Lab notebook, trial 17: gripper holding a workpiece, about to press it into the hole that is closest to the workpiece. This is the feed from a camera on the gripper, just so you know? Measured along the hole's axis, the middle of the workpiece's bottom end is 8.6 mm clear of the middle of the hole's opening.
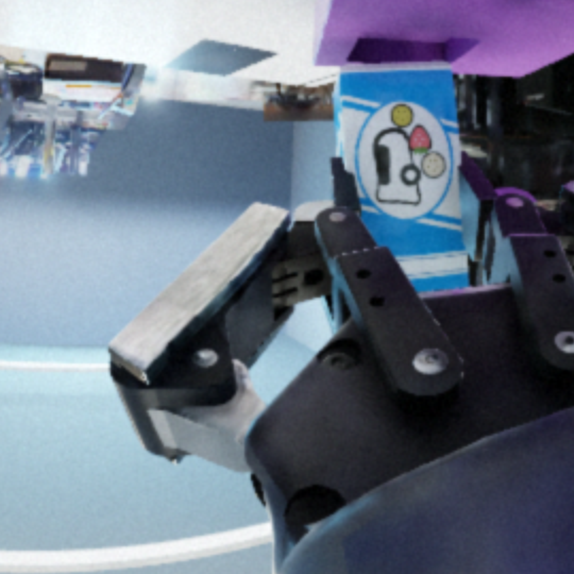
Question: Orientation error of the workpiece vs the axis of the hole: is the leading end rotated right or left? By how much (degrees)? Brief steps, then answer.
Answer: Leading end at (387, 75)
50 mm back along its center line: (397, 213)
If it were straight, that would be at (384, 214)
The difference has a component of 13.4 px right
At about 2.82 px/mm, that's 13.4 / 2.82 = 4.8 mm
Its back end leans asin(4.8 / 50) = 6° that way, so its leading end points left
=> Left, 6 degrees

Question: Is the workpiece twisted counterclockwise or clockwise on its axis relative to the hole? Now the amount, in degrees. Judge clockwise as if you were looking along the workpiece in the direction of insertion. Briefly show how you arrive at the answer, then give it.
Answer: Across its leading end, its midline runs from (335, 78) to (436, 73)
Matched to the hole, that would run from (336, 77) to (436, 73)
So it's rolled about 2° counterclockwise
=> Counterclockwise, 2 degrees

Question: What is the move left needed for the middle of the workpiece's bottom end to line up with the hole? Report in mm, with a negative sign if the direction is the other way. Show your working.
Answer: Leading end at (387, 75), hole at (409, 51)
Gap along the axis ≈ 8.6 mm
Pushed straight in, it lands at (387, 52)
Its miss has a component of 22.4 px left
Scale that way ≈ 2.72 px/mm
Offset = 22.4 / 2.72 = 8.2 mm
=> -8.2

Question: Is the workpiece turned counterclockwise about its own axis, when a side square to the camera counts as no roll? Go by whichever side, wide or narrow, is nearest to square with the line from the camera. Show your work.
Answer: Across its leading end, its midline runs from (335, 78) to (436, 73)
Square to the camera, that would run from (336, 80) to (438, 71)
So it's rolled about 11° clockwise
=> No

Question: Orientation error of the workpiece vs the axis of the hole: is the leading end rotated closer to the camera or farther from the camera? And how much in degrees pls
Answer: Farther, 1 degree

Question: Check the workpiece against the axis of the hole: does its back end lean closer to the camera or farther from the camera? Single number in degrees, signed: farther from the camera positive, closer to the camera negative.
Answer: -1

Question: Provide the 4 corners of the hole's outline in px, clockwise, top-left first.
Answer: (362, 30), (485, 39), (445, 67), (345, 61)

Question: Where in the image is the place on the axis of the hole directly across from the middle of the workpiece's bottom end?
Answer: (409, 74)

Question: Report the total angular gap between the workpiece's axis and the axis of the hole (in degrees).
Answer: 6 degrees
